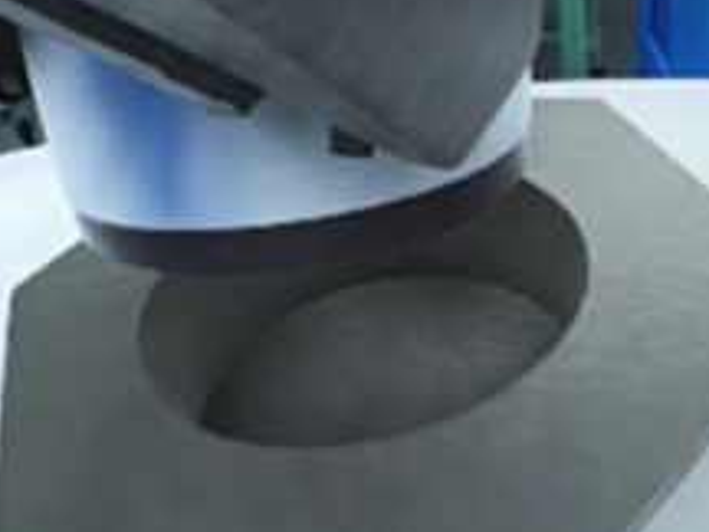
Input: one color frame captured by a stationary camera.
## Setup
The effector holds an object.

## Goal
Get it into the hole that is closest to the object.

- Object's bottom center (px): (297, 163)
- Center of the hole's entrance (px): (355, 274)
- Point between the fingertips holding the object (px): (203, 58)
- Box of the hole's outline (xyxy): [138, 158, 590, 448]
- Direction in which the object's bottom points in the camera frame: [0.11, 0.74, 0.67]
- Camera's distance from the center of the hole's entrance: 7.3 cm
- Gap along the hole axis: 10.8 mm
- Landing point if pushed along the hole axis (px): (329, 273)

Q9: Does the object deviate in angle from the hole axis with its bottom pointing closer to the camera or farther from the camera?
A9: Closer

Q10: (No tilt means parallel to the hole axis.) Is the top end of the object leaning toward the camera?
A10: No

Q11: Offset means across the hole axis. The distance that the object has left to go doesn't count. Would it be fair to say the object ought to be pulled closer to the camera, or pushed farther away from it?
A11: pulled

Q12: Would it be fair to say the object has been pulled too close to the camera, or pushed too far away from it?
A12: pushed

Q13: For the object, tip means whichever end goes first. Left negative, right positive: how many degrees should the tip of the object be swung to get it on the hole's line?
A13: 7°

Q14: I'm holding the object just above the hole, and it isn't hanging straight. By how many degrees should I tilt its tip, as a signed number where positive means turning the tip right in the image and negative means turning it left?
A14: 7°
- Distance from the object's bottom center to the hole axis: 2.3 mm
